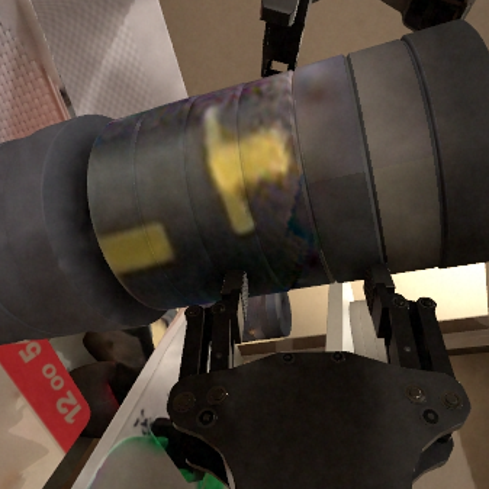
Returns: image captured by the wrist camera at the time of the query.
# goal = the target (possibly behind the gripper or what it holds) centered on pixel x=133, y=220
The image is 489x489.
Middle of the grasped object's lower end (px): (155, 215)
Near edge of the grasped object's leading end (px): (91, 229)
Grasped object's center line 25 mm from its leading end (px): (192, 207)
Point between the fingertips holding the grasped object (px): (305, 276)
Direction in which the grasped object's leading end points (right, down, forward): [-0.96, 0.18, 0.23]
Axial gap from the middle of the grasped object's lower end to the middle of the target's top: 15.0 mm
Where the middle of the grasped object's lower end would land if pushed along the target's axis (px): (133, 220)

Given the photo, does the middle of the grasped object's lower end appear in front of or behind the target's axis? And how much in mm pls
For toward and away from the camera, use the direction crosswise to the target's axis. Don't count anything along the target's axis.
0.5 mm behind
